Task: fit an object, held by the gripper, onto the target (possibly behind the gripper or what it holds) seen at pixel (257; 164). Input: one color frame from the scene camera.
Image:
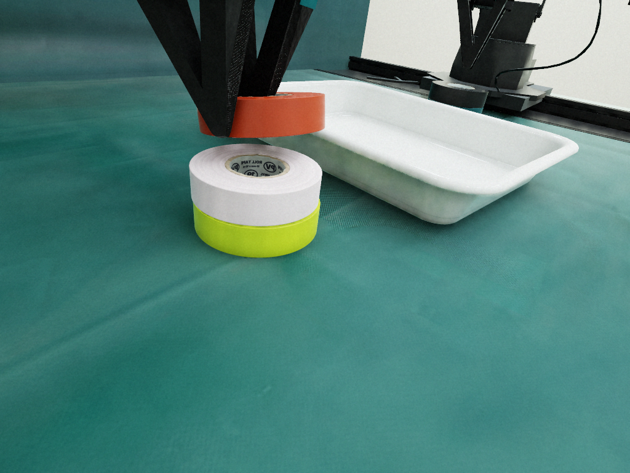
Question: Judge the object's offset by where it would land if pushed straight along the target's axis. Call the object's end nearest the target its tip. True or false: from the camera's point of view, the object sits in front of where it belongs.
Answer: False
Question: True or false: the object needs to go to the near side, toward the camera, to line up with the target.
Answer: True
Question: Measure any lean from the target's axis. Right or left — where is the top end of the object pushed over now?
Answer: It is pushed over to the left.
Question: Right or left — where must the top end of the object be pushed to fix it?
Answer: It must be pushed to the right.
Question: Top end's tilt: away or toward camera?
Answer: away
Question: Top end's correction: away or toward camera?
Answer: toward
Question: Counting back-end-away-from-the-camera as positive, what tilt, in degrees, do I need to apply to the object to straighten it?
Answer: -8.6 degrees
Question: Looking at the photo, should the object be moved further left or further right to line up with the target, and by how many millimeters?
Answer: Further left, 2.8 mm
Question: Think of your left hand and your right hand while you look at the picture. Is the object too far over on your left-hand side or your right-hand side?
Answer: It's too far over on the right-hand side.
